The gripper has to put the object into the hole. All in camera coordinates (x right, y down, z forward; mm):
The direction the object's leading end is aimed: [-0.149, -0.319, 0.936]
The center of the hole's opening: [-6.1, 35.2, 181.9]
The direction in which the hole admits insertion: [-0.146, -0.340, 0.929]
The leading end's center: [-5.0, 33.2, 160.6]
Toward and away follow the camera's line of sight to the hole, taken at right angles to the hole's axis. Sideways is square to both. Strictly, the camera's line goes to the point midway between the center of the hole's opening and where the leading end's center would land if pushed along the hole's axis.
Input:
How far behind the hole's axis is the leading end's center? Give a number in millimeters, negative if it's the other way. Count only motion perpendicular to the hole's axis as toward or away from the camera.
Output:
-9.4
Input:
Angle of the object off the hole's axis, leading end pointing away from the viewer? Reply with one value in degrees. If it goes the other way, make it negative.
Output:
1.2
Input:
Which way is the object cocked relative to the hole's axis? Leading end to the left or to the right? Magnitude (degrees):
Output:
Left, 0.4°
